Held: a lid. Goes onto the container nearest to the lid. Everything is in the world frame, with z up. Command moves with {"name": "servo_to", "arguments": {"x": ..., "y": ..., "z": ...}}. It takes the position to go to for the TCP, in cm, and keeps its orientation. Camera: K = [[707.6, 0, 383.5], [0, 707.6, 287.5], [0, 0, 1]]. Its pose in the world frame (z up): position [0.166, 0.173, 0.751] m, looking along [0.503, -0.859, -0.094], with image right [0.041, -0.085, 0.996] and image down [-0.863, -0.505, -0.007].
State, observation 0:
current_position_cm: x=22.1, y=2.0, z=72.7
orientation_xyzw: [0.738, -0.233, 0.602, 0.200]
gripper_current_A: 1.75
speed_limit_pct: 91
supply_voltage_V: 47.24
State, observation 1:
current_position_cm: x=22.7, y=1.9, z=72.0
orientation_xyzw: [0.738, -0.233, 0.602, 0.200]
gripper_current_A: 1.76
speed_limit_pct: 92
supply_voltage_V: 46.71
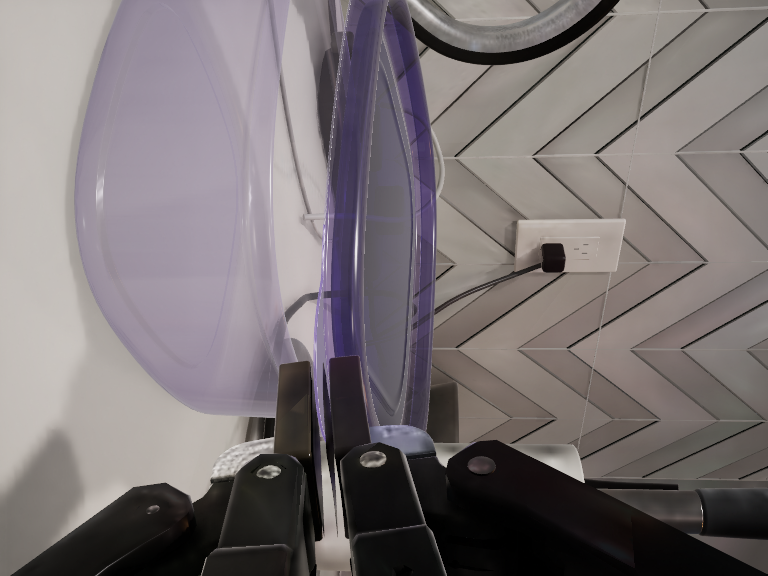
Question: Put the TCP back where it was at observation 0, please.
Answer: {"name": "servo_to", "arguments": {"x": 22.1, "y": 2.0, "z": 72.7}}

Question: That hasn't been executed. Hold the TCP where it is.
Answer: {"name": "servo_to", "arguments": {"x": 22.7, "y": 1.9, "z": 72.0}}
